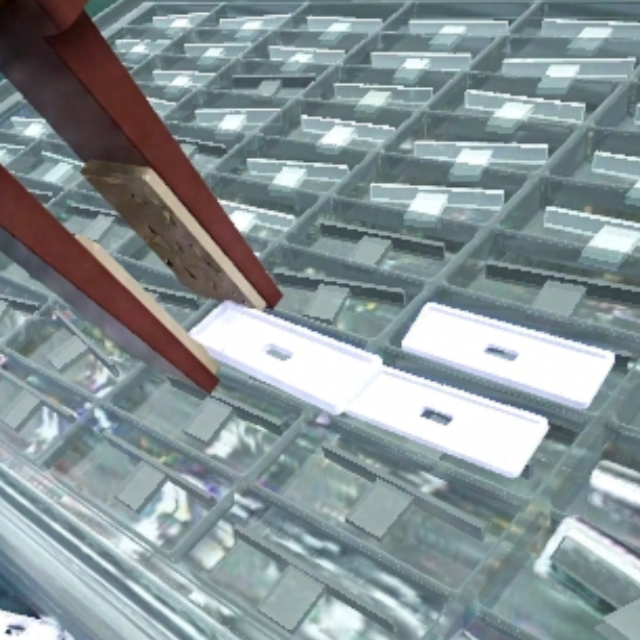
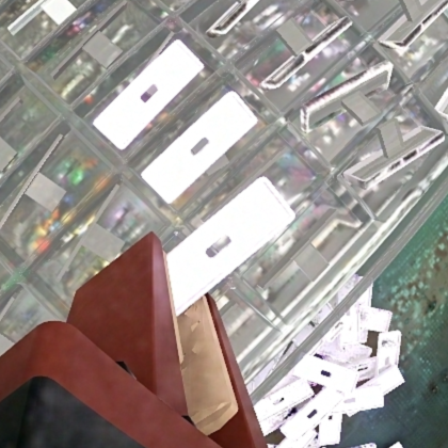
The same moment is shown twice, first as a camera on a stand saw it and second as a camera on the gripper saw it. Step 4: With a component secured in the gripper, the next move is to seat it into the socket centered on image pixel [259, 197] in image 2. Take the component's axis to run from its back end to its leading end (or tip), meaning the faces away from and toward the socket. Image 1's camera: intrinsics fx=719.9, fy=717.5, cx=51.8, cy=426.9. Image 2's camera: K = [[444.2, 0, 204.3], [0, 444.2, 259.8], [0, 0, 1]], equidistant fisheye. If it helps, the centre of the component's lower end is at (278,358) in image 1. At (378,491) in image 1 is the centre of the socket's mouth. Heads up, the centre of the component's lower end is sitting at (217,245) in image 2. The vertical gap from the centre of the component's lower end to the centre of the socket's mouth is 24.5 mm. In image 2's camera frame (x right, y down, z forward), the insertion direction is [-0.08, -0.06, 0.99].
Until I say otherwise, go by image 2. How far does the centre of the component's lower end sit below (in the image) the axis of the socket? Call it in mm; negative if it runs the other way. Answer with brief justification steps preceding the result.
Leading end at (217,245), socket at (259,197)
Gap along the axis ≈ 24.5 mm
Pushed straight in, it lands at (208,243)
Its miss has a component of 46.8 px toward the bottom of the picture
Scale that way ≈ 3.52 px/mm
Offset = 46.8 / 3.52 = 13.3 mm
Answer: 13.3
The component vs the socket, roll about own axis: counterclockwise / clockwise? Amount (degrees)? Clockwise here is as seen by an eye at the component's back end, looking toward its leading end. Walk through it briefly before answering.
Across its leading end, its midline runs from (157,296) to (278,195)
Matched to the socket, that would run from (162,301) to (273,190)
So it's rolled about 5° clockwise
Answer: clockwise, 5°
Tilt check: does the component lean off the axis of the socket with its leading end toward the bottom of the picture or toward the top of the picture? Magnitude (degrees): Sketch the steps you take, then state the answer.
Leading end at (217,245)
10 mm back along its center line: (223,252)
If it were straight, that would be at (223,247)
The difference has a component of 5.0 px toward the bottom of the picture
At about 4.89 px/mm, that's 5.0 / 4.89 = 1.0 mm
Its back end leans asin(1.0 / 10) = 6° that way, so its leading end points toward the top of the picture
Answer: up, 6°
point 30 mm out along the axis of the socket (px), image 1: (375,378)
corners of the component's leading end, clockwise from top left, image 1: (188,347), (230,309), (387,371), (338,418)
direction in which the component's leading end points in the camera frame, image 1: [0.42, 0.64, 0.65]
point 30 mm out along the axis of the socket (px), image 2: (287,186)
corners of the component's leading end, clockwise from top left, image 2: (140,276), (261,175), (293,215), (174,315)
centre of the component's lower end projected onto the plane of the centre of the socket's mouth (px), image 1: (291,443)
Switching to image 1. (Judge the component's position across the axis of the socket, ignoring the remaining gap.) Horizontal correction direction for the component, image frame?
right
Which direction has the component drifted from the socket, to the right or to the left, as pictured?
It has drifted to the left.
